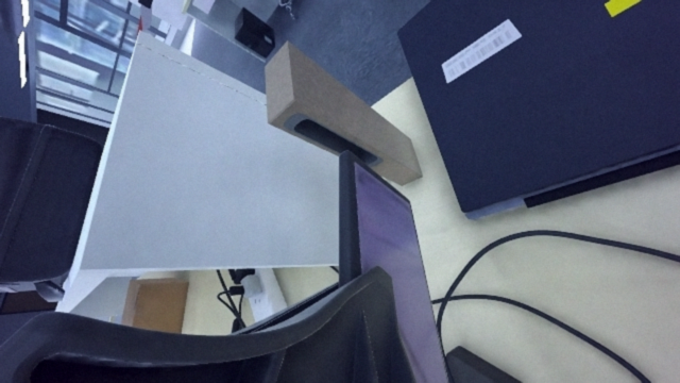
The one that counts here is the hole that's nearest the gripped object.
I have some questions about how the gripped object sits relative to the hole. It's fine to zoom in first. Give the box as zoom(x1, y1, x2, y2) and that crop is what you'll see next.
zoom(210, 40, 480, 310)
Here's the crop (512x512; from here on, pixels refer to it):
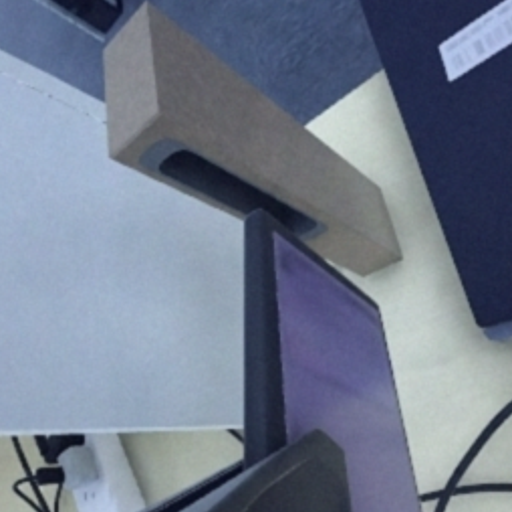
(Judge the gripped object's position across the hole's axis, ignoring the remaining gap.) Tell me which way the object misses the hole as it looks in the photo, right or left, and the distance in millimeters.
Right, 22.0 millimeters
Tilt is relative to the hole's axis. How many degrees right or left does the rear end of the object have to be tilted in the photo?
6° right.
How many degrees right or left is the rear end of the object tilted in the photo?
6° left.
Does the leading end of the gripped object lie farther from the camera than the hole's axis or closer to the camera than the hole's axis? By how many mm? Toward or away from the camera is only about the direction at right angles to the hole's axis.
Farther, 8.5 mm
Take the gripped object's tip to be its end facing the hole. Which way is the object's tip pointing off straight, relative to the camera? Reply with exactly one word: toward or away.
away
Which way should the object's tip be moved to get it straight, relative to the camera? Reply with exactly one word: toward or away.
toward
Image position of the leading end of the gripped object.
(318, 263)
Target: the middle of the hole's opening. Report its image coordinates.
(249, 200)
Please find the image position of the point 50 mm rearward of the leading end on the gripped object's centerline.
(332, 377)
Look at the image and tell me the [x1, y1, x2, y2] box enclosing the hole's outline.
[163, 150, 315, 236]
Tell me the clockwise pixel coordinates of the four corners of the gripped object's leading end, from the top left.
(243, 215), (260, 203), (378, 301), (362, 308)
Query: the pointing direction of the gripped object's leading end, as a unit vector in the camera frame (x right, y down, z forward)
[-0.01, -0.80, 0.60]
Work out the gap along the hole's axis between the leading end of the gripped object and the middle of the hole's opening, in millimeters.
30.6 mm
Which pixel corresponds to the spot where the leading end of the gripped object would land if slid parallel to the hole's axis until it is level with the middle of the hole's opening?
(302, 199)
